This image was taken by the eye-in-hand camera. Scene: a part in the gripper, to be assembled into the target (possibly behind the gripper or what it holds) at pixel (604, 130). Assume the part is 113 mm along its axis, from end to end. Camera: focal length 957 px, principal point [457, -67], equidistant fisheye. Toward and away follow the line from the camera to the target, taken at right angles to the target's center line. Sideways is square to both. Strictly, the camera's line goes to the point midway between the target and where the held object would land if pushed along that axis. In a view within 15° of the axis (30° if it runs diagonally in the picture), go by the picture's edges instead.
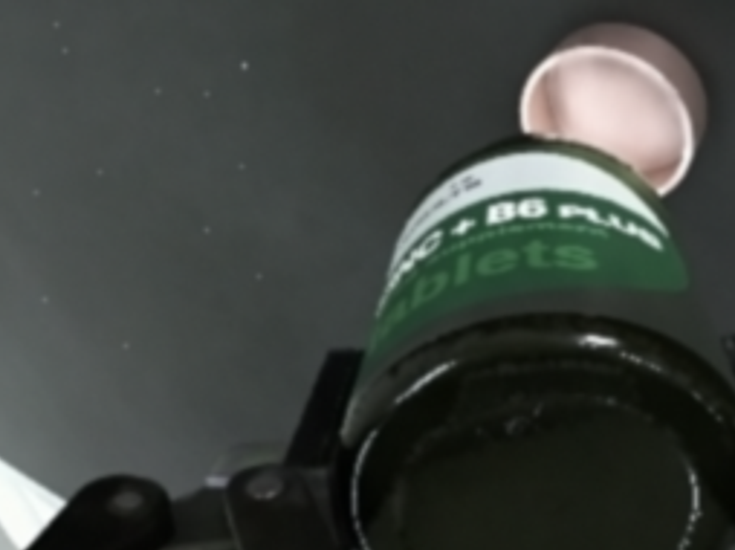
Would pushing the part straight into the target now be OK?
No. Tilt the part's back end 14.0 deg left and 25.3 deg away from the camera, pivoting on its leading end. Move the part 0.5 mm right. Then push it straight in.
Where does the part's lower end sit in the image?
[536, 221]
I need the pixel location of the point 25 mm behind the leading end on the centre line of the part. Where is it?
[538, 263]
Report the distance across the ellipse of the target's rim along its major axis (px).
167
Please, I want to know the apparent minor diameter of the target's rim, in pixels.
134
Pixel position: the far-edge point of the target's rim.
[567, 182]
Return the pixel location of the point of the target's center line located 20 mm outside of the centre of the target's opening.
[578, 166]
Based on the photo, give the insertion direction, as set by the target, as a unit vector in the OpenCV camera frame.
[0.47, -0.33, 0.82]
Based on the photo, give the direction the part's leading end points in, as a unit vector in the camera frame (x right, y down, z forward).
[0.06, -0.10, 0.99]
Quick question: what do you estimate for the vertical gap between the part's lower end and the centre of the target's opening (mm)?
47.3
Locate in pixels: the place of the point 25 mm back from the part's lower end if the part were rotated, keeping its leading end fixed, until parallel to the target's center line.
[493, 281]
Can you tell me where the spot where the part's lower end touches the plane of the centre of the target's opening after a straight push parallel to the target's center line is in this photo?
[602, 129]
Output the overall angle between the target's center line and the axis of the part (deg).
28.7
